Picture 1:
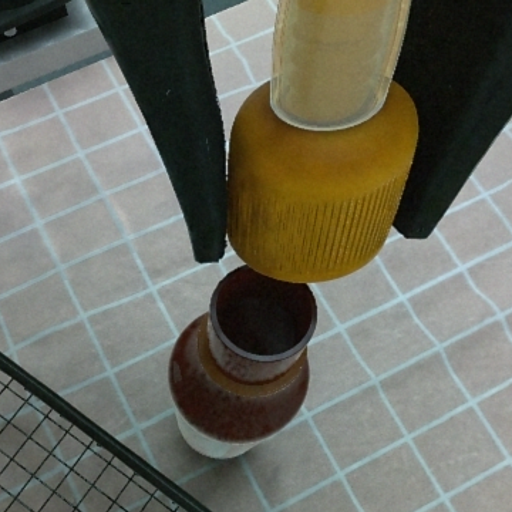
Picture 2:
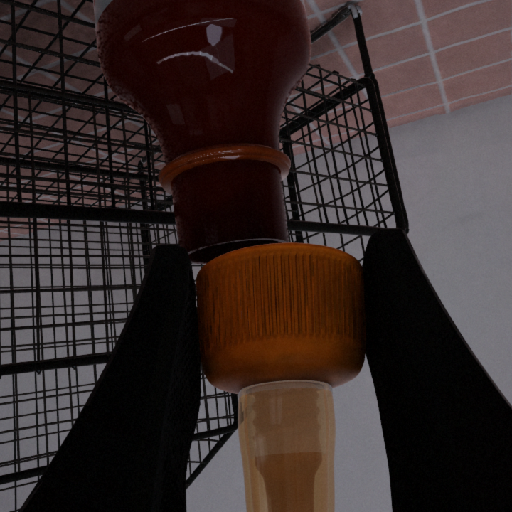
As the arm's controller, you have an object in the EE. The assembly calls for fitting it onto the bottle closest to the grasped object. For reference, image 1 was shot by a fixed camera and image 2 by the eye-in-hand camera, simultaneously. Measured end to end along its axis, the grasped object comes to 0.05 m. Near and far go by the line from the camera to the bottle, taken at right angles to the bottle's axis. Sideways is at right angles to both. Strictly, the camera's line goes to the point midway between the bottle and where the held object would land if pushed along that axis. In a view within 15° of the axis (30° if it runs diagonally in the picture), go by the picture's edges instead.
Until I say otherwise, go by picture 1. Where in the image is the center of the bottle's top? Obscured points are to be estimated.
[264, 310]

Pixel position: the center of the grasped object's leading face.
[304, 224]

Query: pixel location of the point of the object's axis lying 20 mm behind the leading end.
[325, 112]

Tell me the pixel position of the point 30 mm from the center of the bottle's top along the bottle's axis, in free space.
[303, 209]

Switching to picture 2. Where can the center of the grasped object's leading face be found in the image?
[279, 276]

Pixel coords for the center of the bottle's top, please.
[235, 252]

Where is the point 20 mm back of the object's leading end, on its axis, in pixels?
[285, 379]

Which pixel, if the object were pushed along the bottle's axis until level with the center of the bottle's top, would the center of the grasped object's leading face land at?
[273, 232]

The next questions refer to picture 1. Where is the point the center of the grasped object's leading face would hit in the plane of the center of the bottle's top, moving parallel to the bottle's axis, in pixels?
[293, 251]

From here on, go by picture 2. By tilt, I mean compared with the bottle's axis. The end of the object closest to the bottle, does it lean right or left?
It leans right.

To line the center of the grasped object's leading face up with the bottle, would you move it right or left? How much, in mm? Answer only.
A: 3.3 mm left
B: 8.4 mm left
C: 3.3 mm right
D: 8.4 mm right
B

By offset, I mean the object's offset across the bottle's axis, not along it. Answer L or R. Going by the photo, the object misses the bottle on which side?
R

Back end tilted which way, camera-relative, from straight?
Toward the camera.

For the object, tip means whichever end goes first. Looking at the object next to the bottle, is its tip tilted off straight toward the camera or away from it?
Its tip is tilted off away from the camera.

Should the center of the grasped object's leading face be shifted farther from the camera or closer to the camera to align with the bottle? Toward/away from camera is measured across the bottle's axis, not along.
farther

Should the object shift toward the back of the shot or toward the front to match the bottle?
Toward the back
